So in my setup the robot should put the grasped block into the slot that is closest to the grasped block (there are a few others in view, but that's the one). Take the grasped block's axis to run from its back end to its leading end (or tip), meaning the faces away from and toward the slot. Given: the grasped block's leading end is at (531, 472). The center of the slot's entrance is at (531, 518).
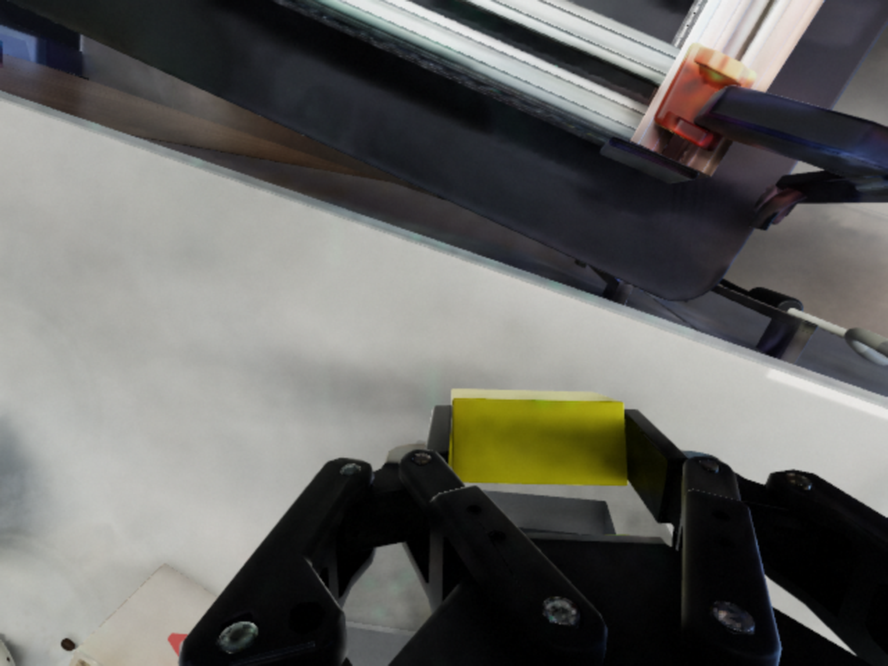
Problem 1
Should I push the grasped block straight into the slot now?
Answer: Not yet. Swing the grasped block's back end 17 degrees to the near side, pivoting on its leading end. Twist it 9 degrees clockwise, as seen from its back end. Shift the grasped block 0.6 mm right and 2.1 mm to the far side. Then push it straight in.
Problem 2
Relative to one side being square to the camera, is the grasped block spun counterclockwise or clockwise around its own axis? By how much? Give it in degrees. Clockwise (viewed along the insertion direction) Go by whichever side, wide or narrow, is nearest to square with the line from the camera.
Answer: 11 degrees counterclockwise
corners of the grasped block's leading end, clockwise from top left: (450, 459), (599, 463), (628, 488), (450, 482)
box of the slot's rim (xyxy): [447, 488, 622, 557]
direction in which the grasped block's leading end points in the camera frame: [-0.02, 1.00, -0.02]
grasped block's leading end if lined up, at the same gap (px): (533, 469)
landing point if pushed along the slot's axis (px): (529, 522)
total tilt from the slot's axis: 17 degrees
